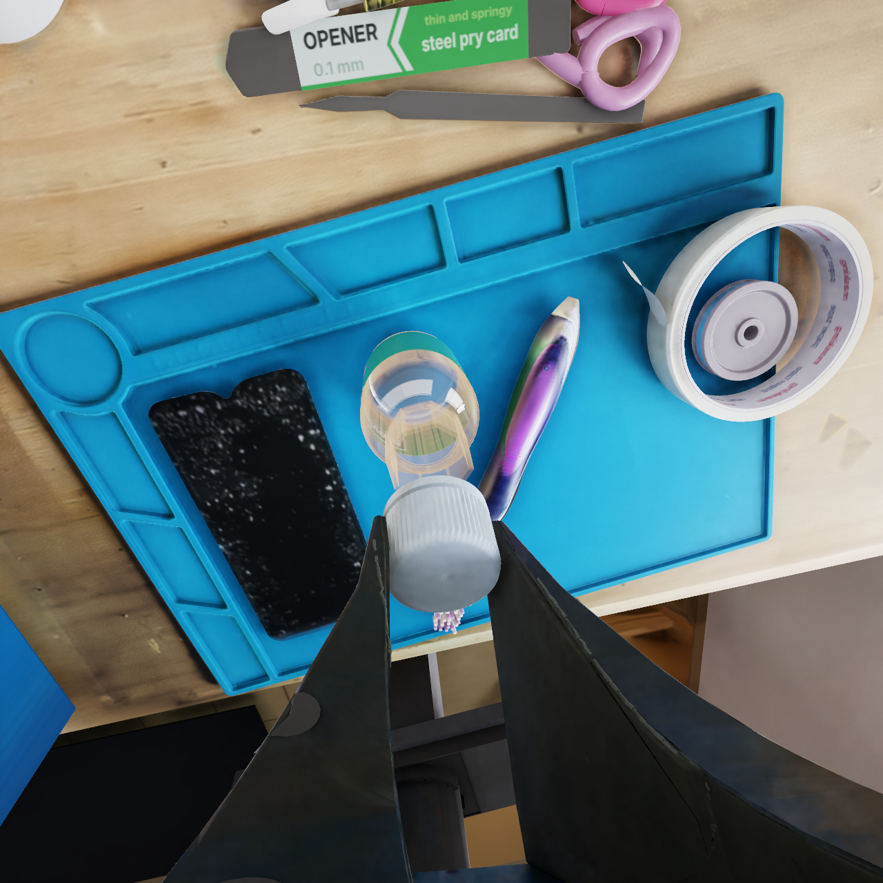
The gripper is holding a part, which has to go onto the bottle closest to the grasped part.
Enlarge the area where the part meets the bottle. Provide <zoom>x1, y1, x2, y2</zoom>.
<zoom>300, 340, 590, 630</zoom>
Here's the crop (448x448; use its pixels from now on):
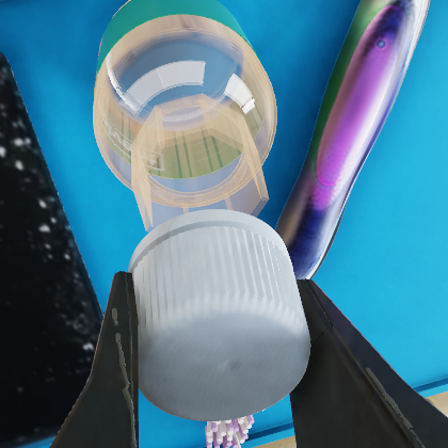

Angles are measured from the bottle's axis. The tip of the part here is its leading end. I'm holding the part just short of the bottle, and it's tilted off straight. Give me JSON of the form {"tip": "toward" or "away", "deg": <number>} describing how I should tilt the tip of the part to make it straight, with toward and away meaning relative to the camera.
{"tip": "away", "deg": 11}

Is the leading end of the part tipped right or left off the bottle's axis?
right

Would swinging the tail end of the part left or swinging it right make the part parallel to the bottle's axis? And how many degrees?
2 degrees right

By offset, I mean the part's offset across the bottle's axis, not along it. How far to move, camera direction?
15.5 mm toward the camera.

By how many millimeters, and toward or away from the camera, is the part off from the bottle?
15.5 mm away from the camera.
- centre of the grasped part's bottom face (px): [209, 272]
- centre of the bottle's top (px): [201, 192]
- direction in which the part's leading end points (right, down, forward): [-0.11, -0.56, 0.82]
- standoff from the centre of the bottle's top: 4.0 mm
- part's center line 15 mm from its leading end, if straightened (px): [217, 318]
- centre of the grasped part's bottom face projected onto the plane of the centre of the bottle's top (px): [207, 262]
